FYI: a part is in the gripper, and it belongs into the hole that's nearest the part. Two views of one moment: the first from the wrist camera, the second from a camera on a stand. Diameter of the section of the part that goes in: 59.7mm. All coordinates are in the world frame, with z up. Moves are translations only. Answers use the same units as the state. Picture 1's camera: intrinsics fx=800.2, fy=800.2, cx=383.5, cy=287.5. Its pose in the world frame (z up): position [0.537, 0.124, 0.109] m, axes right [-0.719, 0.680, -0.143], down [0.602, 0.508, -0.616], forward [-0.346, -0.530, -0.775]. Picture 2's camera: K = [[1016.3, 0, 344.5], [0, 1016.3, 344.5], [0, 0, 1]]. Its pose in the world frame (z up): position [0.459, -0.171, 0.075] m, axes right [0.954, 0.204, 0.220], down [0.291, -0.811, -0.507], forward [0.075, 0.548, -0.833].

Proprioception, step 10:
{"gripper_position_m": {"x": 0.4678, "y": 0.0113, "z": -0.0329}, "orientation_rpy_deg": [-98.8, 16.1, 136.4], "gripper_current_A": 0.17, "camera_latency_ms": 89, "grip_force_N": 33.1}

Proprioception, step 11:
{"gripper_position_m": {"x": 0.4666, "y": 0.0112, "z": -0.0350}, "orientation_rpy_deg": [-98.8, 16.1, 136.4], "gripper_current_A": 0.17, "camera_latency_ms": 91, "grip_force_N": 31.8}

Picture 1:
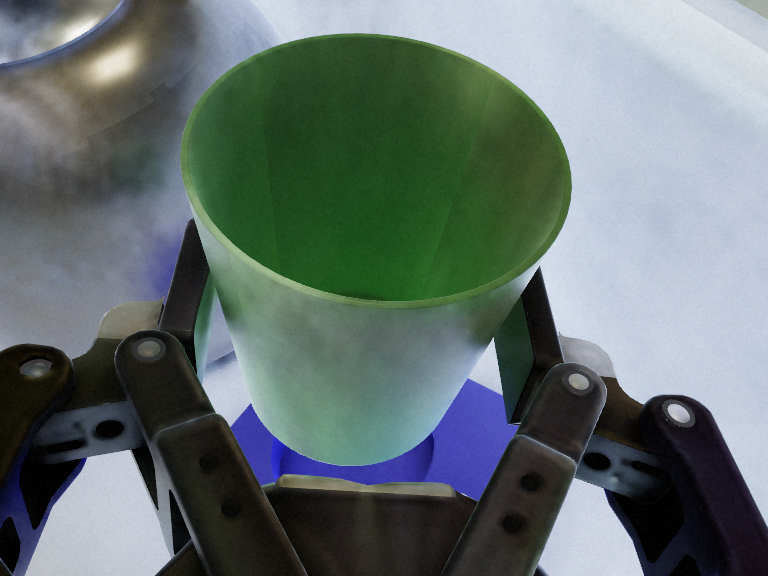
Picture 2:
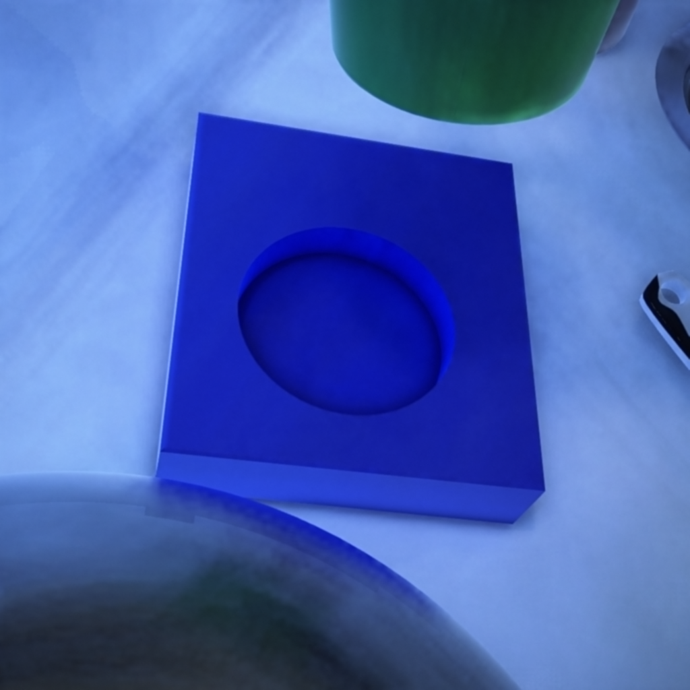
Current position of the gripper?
{"x": 0.4666, "y": 0.0112, "z": -0.0350}
